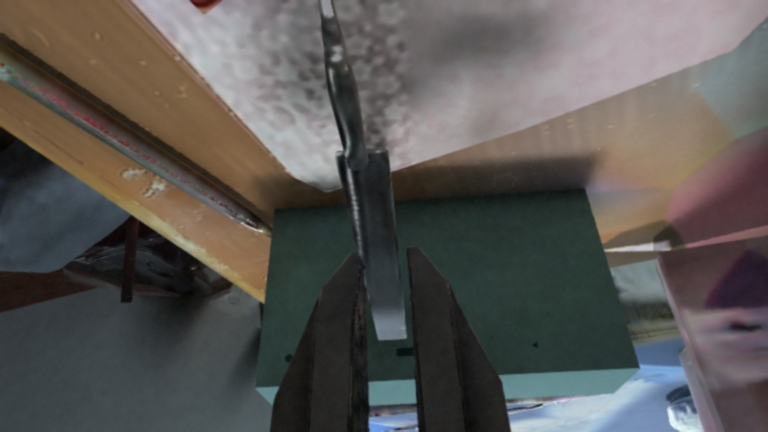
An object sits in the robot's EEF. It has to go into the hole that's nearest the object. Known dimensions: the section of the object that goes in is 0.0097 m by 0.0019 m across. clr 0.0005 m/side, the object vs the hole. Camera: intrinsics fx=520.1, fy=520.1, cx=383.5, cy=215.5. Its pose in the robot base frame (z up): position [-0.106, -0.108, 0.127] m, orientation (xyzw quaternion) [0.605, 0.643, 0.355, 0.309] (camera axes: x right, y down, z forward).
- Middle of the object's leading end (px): [392, 337]
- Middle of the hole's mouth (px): [410, 351]
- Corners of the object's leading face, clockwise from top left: [378, 335], [406, 333], [407, 339], [378, 340]
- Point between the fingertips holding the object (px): [380, 264]
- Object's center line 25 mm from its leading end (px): [387, 307]
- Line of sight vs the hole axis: 19.1 degrees
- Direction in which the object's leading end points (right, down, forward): [0.07, 0.54, 0.84]
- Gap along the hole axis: 10.8 mm
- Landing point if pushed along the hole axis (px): [394, 348]
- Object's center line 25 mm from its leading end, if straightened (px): [387, 306]
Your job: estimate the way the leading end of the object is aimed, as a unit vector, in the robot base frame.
[0.99, 0.15, -0.02]
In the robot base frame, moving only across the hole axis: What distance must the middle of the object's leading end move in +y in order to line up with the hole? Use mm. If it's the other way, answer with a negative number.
5.7
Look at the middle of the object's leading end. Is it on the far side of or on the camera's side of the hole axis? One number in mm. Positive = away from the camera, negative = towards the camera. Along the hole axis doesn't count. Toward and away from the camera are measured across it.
2.0
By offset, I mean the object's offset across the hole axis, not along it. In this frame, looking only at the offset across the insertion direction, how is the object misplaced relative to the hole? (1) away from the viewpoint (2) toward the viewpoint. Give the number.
1
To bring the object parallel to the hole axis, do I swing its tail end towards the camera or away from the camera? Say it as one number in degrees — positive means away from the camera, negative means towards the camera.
0.9
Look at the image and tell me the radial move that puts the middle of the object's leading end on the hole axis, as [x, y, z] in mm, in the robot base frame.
[-0.9, 5.7, 1.6]
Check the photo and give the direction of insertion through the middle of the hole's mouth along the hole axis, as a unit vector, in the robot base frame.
[0.99, 0.15, 0.00]
